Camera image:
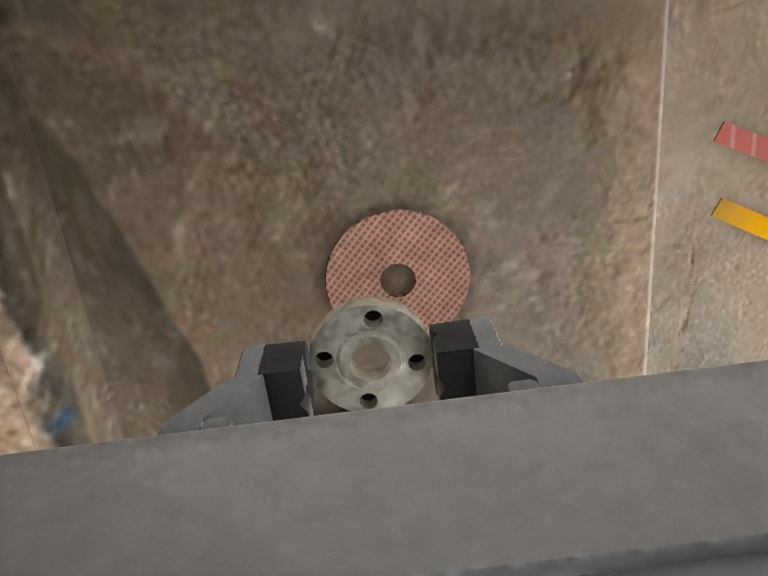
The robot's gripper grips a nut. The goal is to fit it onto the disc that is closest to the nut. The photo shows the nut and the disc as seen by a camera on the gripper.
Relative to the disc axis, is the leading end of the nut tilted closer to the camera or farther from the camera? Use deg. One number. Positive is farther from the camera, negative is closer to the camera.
0
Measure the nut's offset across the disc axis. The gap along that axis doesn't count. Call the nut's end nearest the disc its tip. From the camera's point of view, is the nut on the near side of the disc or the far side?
The near side.
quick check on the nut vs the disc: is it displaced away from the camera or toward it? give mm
toward the camera, 32.9 mm
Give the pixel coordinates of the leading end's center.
[370, 351]
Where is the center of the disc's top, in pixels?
[397, 280]
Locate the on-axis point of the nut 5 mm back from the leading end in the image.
[370, 361]
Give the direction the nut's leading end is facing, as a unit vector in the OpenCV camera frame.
[-0.05, -0.39, 0.92]
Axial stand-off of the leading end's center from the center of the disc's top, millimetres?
124.1 mm
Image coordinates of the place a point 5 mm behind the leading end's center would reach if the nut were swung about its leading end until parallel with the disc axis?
[370, 361]
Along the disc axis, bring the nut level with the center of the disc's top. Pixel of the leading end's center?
[361, 212]
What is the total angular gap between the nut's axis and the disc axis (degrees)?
0°
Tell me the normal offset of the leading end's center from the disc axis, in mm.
34.9 mm
